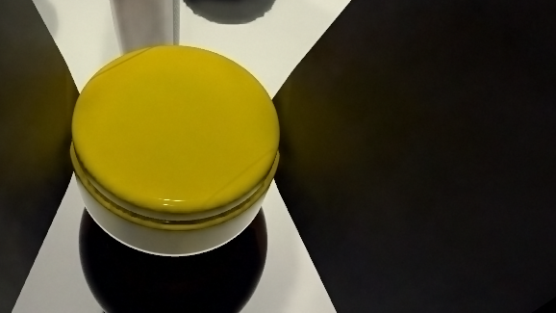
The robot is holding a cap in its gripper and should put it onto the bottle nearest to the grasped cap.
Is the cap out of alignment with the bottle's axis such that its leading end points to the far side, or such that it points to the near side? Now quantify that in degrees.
14° to the near side
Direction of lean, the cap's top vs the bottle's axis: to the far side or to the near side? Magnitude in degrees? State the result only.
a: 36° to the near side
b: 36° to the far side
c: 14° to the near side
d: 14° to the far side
d
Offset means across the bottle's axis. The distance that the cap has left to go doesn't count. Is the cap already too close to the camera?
No
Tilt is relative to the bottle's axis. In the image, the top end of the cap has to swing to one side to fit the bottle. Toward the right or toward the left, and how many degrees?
Toward the left, 3°
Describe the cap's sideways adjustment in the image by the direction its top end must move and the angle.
Left, 3°
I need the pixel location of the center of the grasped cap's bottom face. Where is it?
[173, 160]
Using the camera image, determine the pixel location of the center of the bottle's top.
[173, 200]
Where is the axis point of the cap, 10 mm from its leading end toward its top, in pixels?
[175, 130]
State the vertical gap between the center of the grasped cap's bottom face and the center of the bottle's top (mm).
9.7
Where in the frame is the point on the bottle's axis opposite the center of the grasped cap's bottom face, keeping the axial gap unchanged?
[173, 185]
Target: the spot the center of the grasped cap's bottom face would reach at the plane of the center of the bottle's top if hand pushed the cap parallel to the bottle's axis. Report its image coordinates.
[173, 175]
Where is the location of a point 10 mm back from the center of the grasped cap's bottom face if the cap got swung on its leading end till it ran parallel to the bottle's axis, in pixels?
[172, 141]
